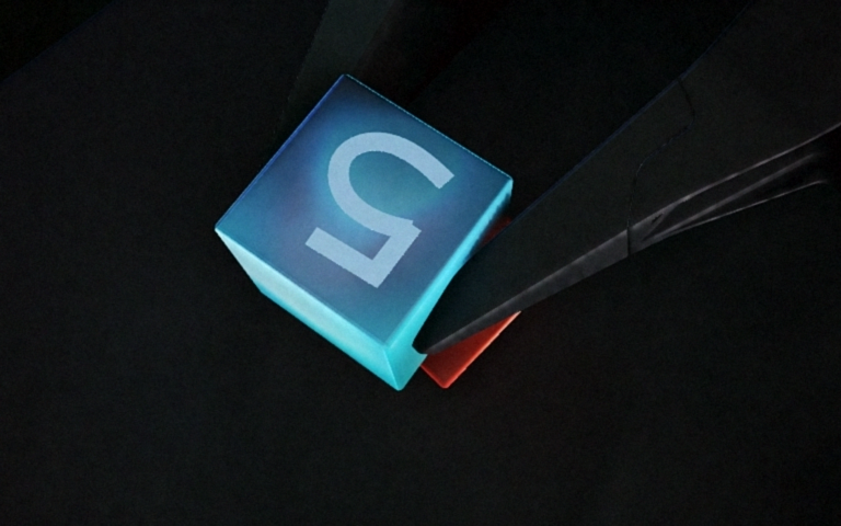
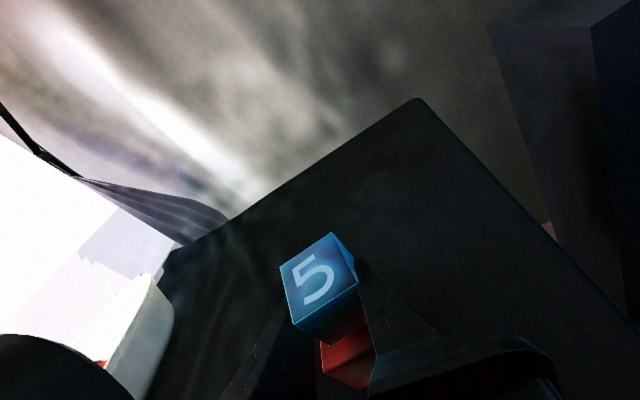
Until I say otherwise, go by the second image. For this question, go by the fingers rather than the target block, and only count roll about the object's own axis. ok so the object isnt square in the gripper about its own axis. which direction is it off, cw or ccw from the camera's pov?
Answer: ccw
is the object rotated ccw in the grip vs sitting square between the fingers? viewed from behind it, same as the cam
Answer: yes
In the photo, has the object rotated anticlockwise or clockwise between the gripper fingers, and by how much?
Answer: It has rotated 11° anticlockwise between the fingers.
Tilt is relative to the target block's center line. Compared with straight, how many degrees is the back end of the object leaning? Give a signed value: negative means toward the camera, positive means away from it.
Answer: -10°
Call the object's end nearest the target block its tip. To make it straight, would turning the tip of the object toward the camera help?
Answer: Yes
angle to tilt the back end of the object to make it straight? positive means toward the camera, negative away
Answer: -10°
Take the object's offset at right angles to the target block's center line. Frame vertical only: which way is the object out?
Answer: Toward the top
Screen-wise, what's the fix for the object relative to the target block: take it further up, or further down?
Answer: Take it further down on the screen.
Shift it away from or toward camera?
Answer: Toward
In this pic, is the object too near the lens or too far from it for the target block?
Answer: Too far
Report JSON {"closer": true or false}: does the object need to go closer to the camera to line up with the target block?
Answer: {"closer": true}
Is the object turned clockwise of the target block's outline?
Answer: No.
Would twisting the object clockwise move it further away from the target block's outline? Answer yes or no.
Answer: No
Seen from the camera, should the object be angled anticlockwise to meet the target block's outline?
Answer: No
